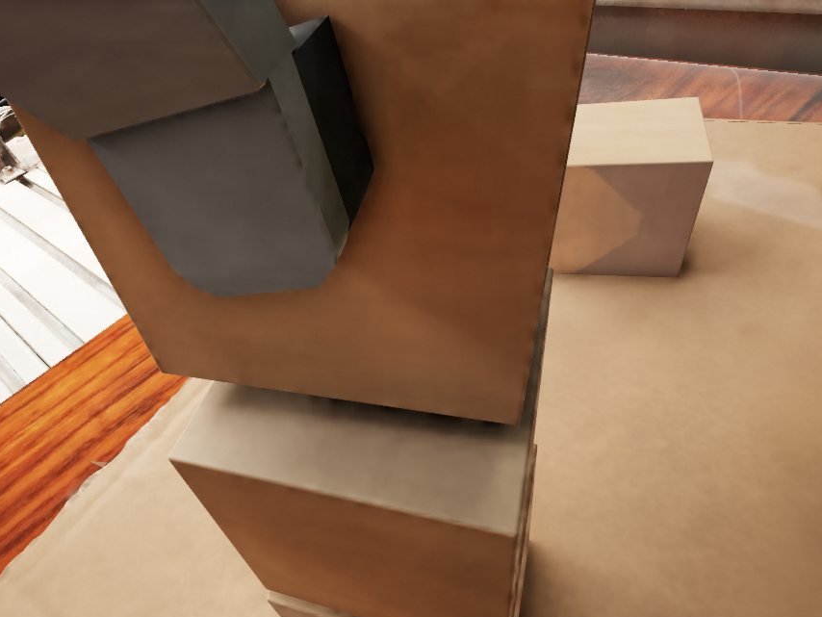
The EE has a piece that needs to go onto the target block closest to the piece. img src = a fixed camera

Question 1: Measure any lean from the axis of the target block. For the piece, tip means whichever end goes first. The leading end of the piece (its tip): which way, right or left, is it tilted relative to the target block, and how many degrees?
Left, 3°
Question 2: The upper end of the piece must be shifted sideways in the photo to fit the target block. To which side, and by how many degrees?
Left, 3°
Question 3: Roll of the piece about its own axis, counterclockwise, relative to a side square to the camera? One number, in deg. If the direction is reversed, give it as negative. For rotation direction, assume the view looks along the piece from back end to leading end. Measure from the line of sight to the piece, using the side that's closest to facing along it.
-19
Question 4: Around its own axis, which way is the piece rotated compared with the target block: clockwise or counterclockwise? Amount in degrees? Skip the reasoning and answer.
Counterclockwise, 2°
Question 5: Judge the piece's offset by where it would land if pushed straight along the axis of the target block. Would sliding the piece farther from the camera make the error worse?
Yes
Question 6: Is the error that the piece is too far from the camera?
Yes
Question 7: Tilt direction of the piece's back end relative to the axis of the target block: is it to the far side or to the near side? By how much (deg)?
Near side, 1°
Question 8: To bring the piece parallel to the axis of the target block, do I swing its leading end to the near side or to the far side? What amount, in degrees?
Near side, 1°
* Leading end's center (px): [367, 283]
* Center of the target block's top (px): [372, 356]
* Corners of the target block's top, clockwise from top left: [288, 252], [556, 264], [519, 538], [161, 461]
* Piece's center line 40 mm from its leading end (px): [339, 60]
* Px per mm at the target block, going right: 5.4
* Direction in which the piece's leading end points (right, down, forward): [0.14, 0.66, 0.74]
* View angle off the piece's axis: 51°
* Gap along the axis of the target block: 6.6 mm
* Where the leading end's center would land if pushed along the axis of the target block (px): [372, 308]
